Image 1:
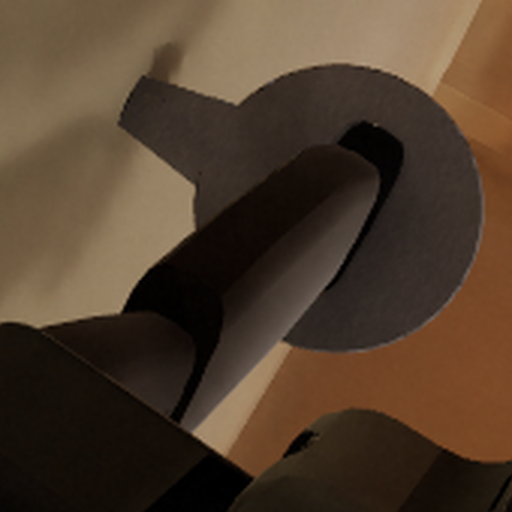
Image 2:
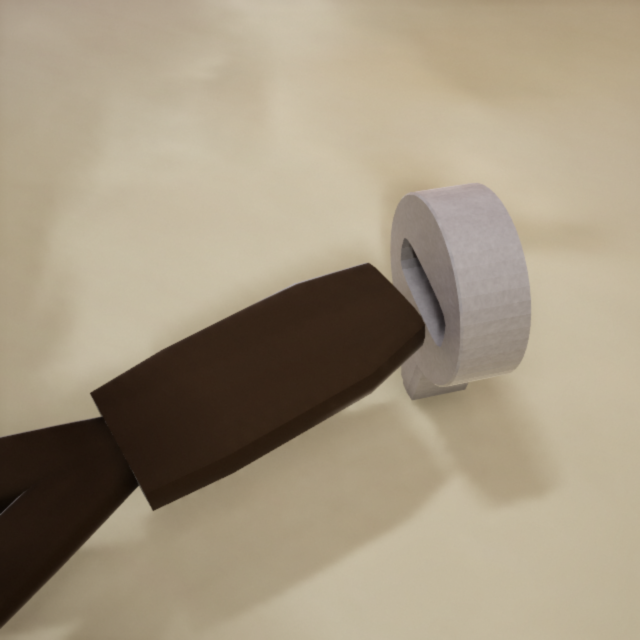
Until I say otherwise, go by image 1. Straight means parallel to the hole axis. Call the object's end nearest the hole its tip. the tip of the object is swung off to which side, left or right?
right

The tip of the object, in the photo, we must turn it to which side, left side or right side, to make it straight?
left

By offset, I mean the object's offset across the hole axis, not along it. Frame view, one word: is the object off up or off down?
down

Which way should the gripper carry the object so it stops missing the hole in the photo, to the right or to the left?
It should carry it to the right.

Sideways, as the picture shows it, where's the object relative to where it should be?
Too far left

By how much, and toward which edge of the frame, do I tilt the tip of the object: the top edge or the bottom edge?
15.5° toward the bottom edge
